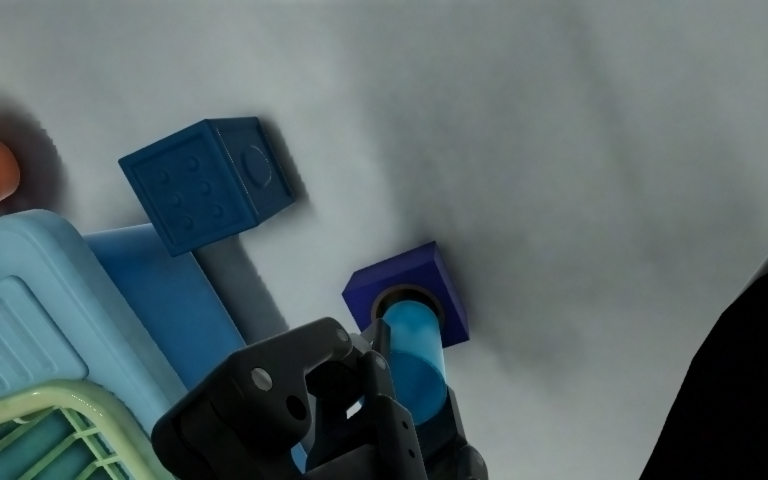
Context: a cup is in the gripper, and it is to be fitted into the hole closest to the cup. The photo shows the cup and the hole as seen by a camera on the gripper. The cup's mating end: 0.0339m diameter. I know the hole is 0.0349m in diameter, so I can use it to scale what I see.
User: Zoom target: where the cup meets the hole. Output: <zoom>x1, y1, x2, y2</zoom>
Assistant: <zoom>350, 260, 520, 430</zoom>
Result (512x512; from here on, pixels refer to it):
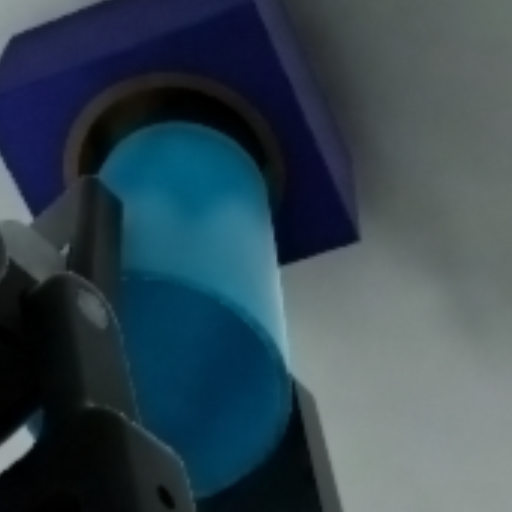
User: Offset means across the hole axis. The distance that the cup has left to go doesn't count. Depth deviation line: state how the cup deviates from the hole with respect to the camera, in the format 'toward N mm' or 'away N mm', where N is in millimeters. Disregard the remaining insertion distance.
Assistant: away 3.2 mm
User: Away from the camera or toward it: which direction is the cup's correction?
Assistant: Toward the camera.
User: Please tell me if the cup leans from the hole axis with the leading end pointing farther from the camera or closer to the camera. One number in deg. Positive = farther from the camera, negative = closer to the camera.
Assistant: -2
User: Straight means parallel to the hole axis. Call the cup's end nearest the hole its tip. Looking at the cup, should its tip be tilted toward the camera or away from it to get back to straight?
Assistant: away
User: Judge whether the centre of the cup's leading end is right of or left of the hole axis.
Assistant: Right
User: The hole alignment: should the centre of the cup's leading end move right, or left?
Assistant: Left
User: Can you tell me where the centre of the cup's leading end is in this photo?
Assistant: (182, 194)
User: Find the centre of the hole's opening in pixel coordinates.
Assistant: (172, 174)
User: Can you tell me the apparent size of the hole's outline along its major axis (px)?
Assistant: 192
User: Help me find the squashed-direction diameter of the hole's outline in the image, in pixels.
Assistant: 169
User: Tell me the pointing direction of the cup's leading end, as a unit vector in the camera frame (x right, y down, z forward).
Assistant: [0.15, -0.33, 0.93]
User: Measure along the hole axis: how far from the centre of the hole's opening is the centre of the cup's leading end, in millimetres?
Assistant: 0.8 mm
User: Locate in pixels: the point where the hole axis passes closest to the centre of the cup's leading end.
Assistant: (172, 176)
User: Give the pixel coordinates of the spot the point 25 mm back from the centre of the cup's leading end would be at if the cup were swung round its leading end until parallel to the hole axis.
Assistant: (170, 270)
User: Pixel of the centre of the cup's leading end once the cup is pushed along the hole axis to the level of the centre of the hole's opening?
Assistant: (182, 192)
